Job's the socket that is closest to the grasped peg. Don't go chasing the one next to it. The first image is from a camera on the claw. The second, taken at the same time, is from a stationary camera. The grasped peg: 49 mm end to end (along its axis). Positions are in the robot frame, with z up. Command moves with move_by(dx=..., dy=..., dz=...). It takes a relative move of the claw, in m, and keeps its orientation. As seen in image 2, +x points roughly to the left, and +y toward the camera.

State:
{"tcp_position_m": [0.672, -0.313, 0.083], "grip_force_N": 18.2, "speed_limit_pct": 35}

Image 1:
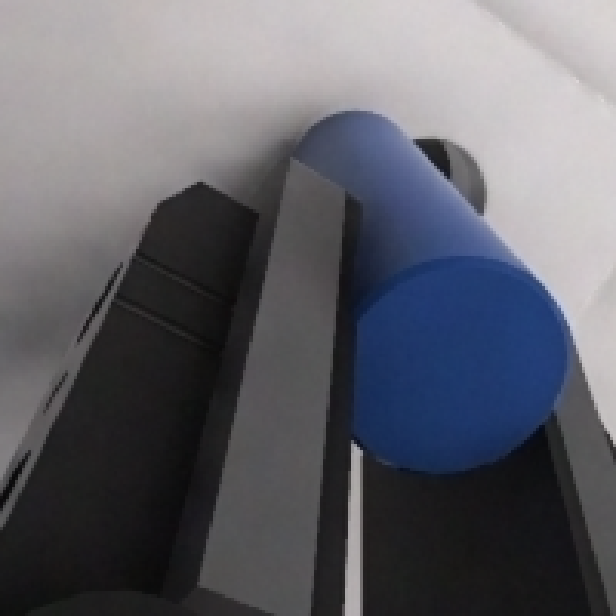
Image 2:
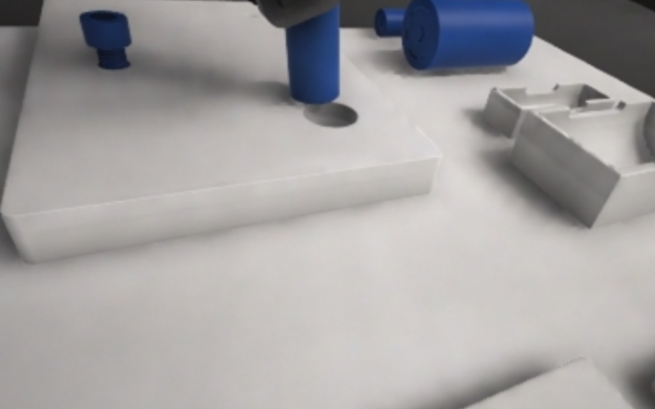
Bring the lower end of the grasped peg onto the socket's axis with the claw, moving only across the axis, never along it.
move_by(dx=-0.005, dy=0.010, dz=0.000)
